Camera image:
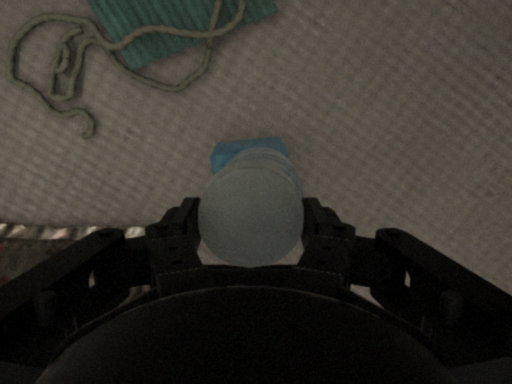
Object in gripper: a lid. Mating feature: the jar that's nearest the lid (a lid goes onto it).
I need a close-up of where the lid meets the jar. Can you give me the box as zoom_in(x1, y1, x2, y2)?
zoom_in(150, 100, 360, 310)
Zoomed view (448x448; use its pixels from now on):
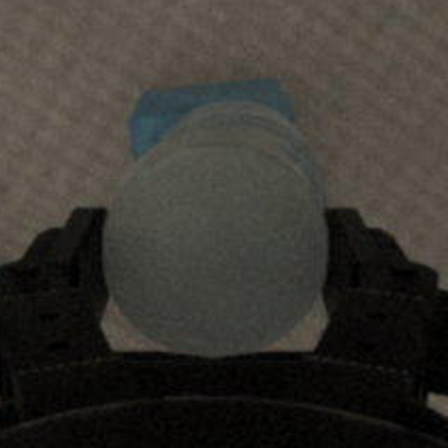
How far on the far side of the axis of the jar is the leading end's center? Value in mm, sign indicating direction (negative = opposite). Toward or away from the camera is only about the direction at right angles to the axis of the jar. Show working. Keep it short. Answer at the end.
Leading end at (215, 229), jar at (237, 221)
Gap along the axis ≈ 12.3 mm
Pushed straight on, it lands at (214, 214)
Its miss has a component of 9.4 px nearer to the camera
Scale that way ≈ 3.71 px/mm
Offset = 9.4 / 3.71 = 2.5 mm
Final answer: -2.5
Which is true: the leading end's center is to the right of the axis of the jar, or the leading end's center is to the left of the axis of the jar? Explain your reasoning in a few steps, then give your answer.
Leading end at (215, 229), jar at (237, 221)
Gap along the axis ≈ 12.3 mm
Pushed straight on, it lands at (214, 214)
Its miss has a component of 21.9 px to the left
Scale that way ≈ 3.9 px/mm
Offset = 21.9 / 3.9 = 5.6 mm
Final answer: Left
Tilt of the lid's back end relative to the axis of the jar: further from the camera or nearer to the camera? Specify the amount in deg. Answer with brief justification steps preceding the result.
Leading end at (215, 229)
10 mm back along its center line: (215, 243)
If it were straight, that would be at (215, 243)
The difference has a component of 0.0 px nearer to the camera
At about 4.12 px/mm, that's 0.0 / 4.12 = 0.0 mm
Its back end leans asin(0.0 / 10) = 0° that way
Final answer: 0°
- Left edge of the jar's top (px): (148, 228)
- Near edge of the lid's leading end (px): (207, 126)
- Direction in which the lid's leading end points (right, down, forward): [-0.02, -0.28, 0.96]
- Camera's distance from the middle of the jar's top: 20.2 cm
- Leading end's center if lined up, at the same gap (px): (239, 237)
